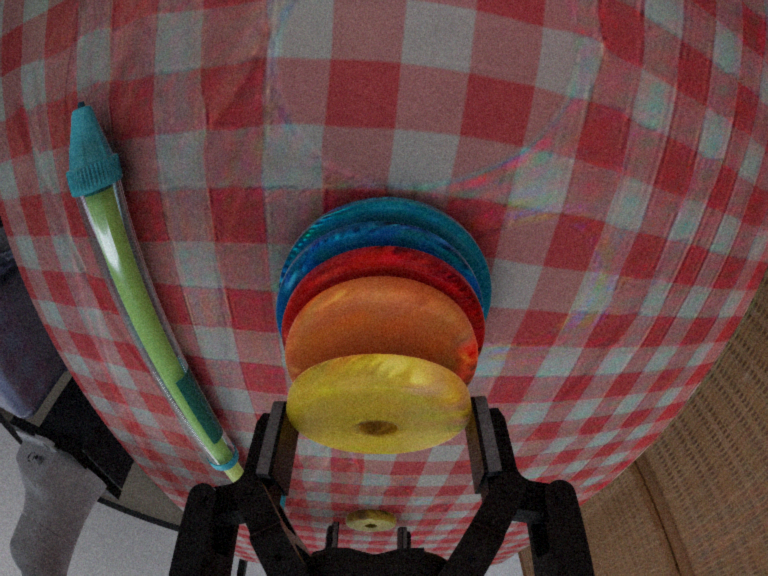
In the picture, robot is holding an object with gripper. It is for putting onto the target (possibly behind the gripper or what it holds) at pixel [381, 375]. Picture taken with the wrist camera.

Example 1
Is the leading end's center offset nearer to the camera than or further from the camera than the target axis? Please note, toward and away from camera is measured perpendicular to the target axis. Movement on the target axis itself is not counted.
Further

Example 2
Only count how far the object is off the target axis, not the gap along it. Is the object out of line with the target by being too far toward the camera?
No

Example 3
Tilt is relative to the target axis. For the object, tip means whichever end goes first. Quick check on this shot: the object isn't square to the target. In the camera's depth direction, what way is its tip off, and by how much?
Toward the camera, 12°

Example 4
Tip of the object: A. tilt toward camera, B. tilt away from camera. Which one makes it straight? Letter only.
B

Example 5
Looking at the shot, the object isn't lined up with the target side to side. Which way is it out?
Left

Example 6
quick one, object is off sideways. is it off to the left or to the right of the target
to the left

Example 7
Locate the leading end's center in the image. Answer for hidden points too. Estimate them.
x=379, y=399

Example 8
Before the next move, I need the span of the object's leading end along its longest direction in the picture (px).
172 px

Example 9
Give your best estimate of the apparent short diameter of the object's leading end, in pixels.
79 px

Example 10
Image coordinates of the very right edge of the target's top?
x=475, y=372

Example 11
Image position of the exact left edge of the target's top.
x=288, y=373

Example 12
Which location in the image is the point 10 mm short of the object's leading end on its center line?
x=378, y=420

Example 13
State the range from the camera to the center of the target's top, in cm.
15.3 cm

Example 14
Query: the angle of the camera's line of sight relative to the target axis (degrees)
48 degrees

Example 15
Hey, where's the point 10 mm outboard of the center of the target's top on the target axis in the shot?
x=381, y=392

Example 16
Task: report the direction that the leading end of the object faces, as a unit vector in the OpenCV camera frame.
[0.00, -0.70, 0.71]

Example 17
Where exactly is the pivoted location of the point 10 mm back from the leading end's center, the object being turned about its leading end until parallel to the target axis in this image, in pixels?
x=379, y=417

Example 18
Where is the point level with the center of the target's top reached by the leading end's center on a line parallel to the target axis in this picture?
x=379, y=384
